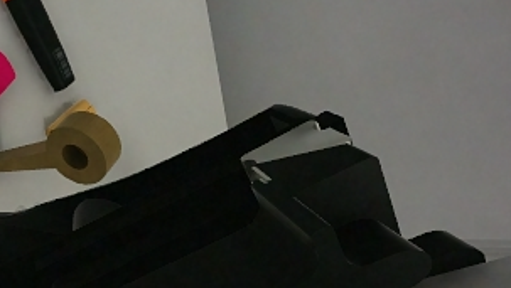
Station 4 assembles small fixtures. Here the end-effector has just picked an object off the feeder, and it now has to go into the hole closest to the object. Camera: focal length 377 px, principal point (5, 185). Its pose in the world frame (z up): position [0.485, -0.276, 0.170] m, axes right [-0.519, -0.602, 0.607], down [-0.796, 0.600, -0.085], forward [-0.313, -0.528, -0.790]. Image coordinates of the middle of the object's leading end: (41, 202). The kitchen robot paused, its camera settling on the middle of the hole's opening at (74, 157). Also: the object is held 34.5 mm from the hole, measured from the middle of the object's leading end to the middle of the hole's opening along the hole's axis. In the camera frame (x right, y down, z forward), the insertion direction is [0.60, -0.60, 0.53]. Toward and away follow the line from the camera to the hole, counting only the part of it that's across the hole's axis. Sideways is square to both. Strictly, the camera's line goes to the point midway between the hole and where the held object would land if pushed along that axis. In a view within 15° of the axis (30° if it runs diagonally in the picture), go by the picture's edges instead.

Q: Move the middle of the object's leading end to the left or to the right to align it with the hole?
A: left
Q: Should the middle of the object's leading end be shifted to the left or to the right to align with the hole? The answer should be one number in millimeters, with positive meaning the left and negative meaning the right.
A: 2.4
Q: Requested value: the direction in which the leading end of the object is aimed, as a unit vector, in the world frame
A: [0.11, -0.96, 0.27]
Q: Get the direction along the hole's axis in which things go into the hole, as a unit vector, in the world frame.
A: [0.00, -1.00, 0.00]
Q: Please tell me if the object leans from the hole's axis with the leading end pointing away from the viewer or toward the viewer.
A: toward
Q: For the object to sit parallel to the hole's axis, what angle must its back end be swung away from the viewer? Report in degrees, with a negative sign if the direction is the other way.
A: -16.7
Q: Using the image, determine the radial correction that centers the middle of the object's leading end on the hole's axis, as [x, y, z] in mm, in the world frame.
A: [1.4, 0.0, -2.6]
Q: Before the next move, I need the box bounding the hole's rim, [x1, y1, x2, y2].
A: [61, 144, 88, 169]
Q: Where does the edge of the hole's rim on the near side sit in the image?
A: (81, 149)
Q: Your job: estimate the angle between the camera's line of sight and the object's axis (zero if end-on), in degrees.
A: 73.0 deg
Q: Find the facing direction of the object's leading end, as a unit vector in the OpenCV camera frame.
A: [0.68, -0.69, 0.26]
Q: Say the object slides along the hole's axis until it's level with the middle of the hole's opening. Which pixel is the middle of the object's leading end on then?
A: (79, 158)
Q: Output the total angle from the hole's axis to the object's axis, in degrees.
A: 16.7 deg
